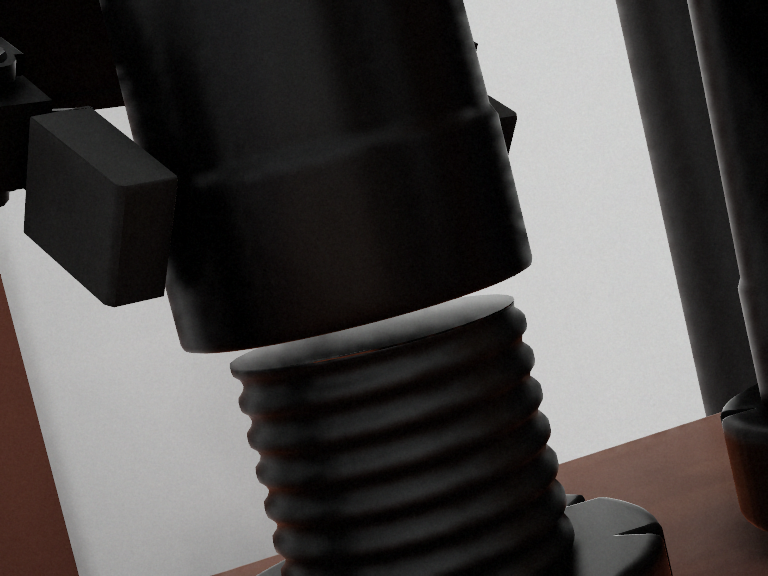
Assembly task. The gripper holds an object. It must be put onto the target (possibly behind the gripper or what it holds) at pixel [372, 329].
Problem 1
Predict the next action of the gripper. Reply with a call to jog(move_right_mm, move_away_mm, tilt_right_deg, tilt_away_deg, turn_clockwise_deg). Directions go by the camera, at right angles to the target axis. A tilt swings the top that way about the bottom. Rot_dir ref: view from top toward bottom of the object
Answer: jog(0.9, -2.0, 1, 0, 0)
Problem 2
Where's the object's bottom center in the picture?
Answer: (358, 305)
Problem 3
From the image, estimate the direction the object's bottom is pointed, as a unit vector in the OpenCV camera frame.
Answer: [0.24, 0.97, 0.10]
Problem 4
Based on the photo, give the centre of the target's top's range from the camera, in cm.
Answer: 16.7 cm
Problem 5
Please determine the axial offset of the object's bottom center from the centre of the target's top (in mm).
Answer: 3.0 mm
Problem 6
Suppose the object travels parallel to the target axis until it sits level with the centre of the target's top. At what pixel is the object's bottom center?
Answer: (363, 329)
